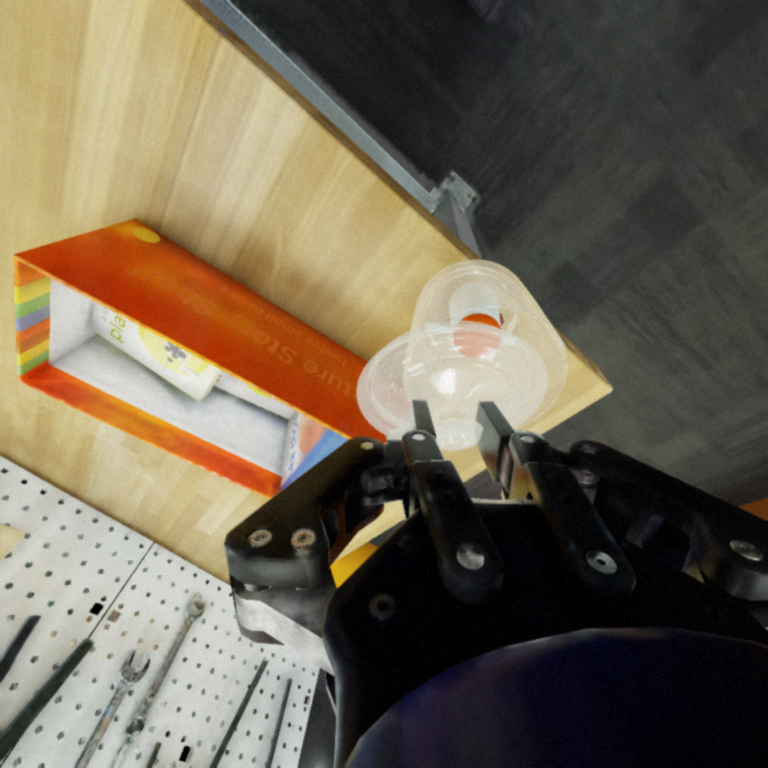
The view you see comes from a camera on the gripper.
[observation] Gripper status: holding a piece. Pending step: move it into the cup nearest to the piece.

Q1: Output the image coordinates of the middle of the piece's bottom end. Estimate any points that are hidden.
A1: (447, 383)

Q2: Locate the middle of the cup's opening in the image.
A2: (482, 379)

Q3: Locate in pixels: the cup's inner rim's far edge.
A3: (487, 434)

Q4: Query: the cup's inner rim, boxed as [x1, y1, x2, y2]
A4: [406, 308, 565, 434]

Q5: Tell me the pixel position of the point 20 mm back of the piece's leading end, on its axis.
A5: (451, 413)

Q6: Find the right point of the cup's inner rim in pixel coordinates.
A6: (565, 369)

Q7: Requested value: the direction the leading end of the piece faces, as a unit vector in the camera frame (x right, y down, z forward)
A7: [0.03, -0.75, 0.66]

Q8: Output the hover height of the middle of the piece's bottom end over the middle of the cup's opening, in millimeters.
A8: 14.5 mm

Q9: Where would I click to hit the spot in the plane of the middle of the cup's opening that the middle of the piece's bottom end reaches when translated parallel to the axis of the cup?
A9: (446, 367)

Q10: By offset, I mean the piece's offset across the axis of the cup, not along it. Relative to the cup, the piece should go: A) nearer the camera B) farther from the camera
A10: B

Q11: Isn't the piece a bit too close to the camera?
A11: Yes

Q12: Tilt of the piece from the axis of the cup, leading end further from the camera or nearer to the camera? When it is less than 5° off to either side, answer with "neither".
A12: Nearer

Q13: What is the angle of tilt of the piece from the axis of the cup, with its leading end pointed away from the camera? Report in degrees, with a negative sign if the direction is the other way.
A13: -12.9

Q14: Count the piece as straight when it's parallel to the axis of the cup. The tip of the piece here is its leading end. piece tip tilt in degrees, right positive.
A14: -2.1

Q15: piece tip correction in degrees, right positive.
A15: 2.1
